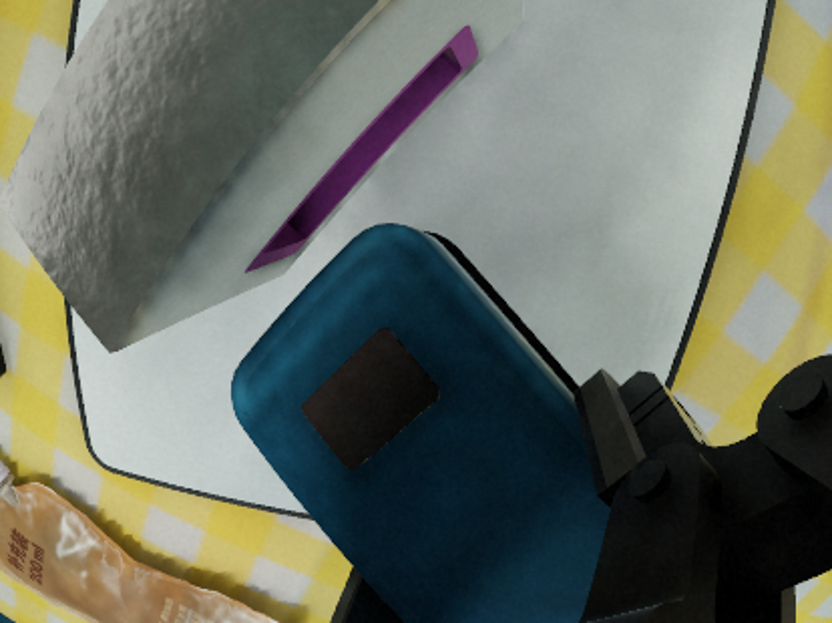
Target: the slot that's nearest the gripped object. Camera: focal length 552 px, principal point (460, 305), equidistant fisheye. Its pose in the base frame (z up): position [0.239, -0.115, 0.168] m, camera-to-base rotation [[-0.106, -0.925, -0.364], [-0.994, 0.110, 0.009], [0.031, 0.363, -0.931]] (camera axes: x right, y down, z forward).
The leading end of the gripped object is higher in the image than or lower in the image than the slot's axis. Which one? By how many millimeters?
28.2 mm lower
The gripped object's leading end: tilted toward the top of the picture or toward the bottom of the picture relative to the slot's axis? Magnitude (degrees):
5° up
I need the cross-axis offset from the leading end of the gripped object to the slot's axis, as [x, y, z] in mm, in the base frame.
[15.4, -21.7, -9.6]
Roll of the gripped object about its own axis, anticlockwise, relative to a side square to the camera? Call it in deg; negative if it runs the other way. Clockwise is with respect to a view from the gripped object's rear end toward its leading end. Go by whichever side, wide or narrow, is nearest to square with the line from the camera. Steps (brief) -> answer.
Across its leading end, its midline runs from (257, 364) to (389, 224)
Square to the camera, that would run from (236, 364) to (399, 234)
So it's rolled about 25° anticlockwise
Final answer: 25
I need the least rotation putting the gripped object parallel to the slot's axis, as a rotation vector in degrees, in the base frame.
[9, -10, 1]
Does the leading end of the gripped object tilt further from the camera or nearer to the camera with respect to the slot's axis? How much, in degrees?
12° further
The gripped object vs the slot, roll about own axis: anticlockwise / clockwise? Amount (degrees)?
0°
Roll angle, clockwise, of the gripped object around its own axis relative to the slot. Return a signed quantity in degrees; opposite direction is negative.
0
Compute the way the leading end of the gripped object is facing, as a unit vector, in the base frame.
[0.71, 0.56, -0.42]
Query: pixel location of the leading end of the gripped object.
(317, 299)
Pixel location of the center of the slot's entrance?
(365, 154)
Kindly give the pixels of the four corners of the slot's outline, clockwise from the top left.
(449, 45), (463, 68), (304, 240), (261, 254)
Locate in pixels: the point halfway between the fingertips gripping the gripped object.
(502, 513)
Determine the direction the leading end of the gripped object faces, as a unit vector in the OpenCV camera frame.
[-0.65, -0.75, 0.14]
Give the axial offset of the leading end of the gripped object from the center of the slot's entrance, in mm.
14.8
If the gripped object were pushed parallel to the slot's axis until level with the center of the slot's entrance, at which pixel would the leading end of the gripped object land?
(268, 248)
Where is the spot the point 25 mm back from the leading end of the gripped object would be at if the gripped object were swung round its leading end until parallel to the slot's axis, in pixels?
(404, 384)
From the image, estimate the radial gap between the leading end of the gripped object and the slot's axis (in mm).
28.3
